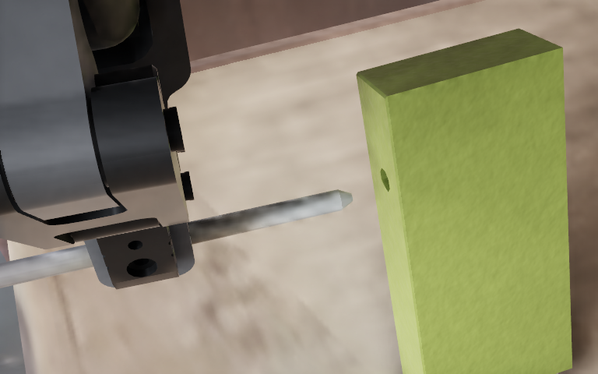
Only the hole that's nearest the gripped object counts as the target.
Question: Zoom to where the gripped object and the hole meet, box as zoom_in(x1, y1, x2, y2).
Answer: zoom_in(230, 90, 430, 290)
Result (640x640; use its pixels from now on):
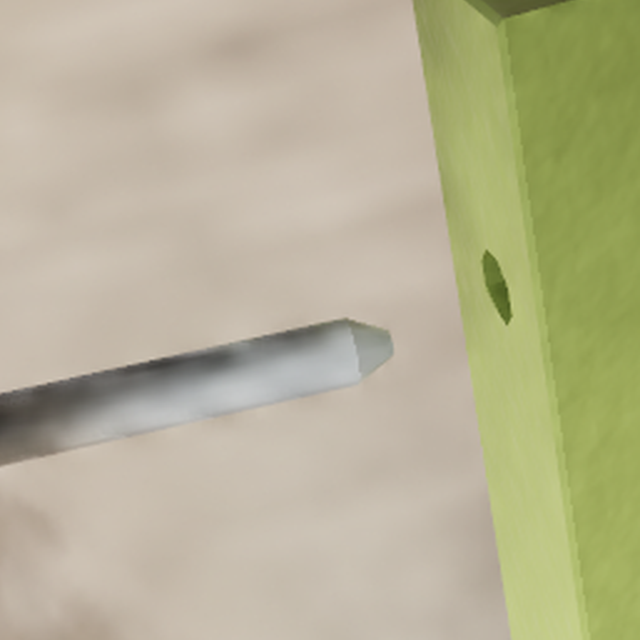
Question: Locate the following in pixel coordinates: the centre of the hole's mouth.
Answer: x=496, y=287
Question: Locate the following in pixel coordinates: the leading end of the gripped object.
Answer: x=390, y=342
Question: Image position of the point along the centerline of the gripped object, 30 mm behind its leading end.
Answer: x=4, y=429
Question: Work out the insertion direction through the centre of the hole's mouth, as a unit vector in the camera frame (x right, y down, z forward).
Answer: [0.95, -0.28, 0.16]
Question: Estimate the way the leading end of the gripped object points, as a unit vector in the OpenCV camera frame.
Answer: [0.97, -0.21, 0.10]
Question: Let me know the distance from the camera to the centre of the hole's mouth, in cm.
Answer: 19.6 cm
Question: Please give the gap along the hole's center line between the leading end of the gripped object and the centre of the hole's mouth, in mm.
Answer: 9.5 mm
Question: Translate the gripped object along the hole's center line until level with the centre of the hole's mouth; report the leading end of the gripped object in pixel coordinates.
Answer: x=507, y=307
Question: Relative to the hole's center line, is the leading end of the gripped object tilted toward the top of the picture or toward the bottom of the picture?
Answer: down
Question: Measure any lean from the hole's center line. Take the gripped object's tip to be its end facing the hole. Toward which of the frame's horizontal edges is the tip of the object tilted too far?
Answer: Toward the bottom edge
